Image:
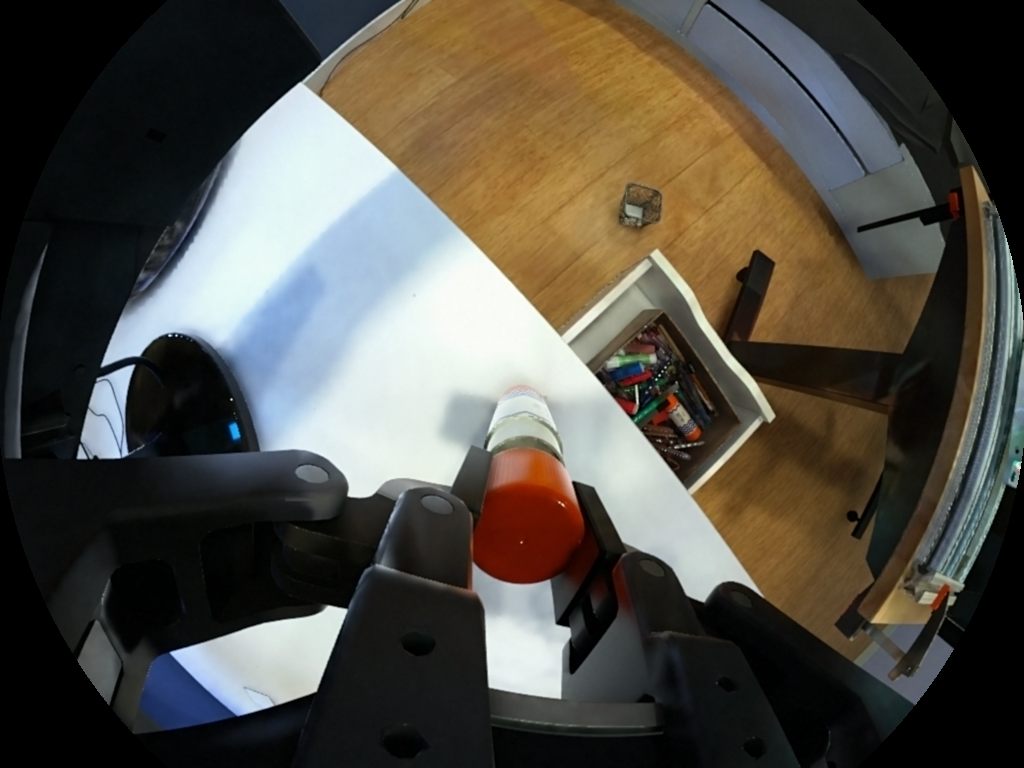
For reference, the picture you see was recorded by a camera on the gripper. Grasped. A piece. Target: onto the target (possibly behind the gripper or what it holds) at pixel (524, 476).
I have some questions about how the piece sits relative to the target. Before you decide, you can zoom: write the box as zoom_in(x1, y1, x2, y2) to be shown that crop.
zoom_in(420, 400, 600, 580)
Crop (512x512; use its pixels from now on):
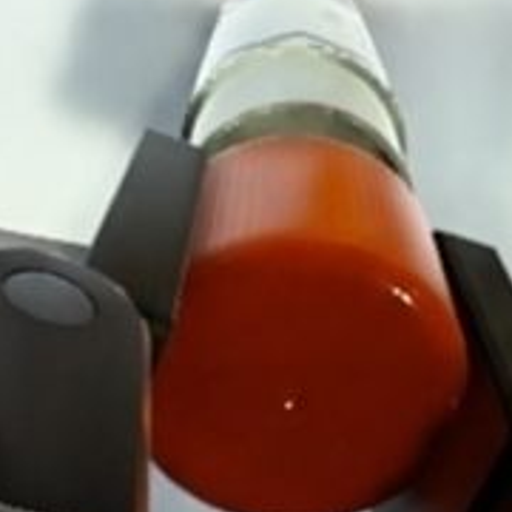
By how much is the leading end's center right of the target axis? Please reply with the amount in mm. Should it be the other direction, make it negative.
-0.4
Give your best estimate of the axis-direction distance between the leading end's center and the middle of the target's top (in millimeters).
2.1 mm
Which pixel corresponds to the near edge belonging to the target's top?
(292, 100)
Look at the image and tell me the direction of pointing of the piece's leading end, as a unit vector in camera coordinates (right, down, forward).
[0.02, -0.13, 0.99]
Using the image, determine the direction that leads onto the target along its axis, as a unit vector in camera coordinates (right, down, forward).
[0.02, -0.12, 0.99]
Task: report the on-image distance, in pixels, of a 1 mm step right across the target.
10.3
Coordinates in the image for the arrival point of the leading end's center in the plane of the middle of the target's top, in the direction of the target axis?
(293, 257)
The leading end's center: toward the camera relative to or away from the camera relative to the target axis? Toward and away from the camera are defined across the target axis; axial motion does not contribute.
away
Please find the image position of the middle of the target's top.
(295, 216)
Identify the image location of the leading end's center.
(293, 265)
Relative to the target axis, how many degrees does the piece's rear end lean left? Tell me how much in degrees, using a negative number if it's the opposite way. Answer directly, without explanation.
0.2
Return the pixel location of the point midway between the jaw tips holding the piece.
(285, 270)
